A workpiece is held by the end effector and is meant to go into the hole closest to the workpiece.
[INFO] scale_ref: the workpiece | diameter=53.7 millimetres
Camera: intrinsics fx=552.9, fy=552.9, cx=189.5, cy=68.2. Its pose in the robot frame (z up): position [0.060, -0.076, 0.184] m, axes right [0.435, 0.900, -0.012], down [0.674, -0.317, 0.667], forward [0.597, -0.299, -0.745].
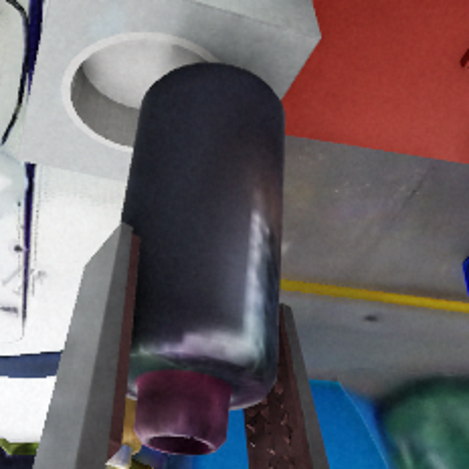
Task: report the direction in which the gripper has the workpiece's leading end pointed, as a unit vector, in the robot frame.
[0.03, 0.08, -1.00]
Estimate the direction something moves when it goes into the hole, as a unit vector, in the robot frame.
[0.00, 0.00, -1.00]
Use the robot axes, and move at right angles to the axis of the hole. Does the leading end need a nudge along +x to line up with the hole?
no
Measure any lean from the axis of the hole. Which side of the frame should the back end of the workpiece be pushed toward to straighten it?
Right
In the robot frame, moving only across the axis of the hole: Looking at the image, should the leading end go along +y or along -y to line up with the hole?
-y
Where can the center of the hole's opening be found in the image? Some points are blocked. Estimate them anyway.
[148, 99]
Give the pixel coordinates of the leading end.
[212, 111]
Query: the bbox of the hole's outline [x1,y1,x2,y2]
[69, 39, 225, 149]
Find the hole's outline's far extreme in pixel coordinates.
[149, 150]
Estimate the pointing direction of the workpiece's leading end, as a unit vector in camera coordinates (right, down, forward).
[0.10, -0.67, 0.74]
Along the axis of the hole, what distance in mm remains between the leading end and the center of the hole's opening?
5.3 mm
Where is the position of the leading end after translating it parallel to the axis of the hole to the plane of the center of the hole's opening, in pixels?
[212, 101]
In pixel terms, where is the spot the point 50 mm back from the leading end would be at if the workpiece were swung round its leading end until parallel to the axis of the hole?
[215, 228]
